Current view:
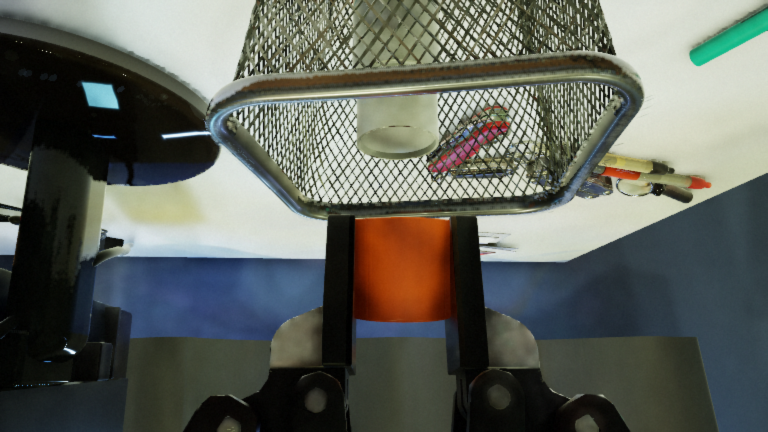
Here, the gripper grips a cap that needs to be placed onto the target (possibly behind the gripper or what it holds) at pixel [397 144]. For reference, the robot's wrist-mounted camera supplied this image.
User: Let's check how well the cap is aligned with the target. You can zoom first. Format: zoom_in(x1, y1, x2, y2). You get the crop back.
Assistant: zoom_in(230, 40, 550, 360)
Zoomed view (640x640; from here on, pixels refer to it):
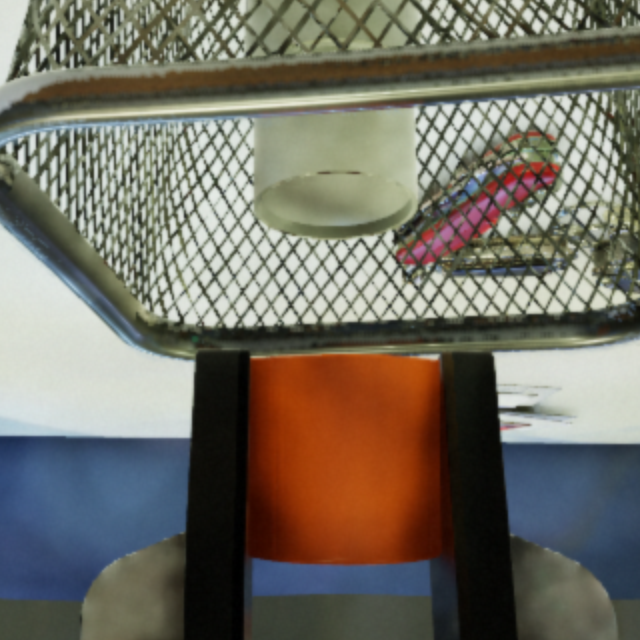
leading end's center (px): (341, 362)
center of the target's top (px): (335, 208)
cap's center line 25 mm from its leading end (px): (341, 552)
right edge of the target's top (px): (418, 206)
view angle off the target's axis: 66°
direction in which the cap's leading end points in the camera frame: [0.00, -1.00, 0.09]
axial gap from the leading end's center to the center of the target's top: 24.8 mm
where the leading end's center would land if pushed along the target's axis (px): (339, 192)
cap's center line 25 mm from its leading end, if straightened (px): (345, 552)
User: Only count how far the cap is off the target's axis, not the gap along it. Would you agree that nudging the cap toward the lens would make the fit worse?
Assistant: Yes
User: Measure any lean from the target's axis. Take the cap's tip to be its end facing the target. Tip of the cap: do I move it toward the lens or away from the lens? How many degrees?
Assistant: Away from the lens, 12°
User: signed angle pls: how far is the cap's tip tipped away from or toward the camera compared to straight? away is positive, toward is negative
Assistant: -12°
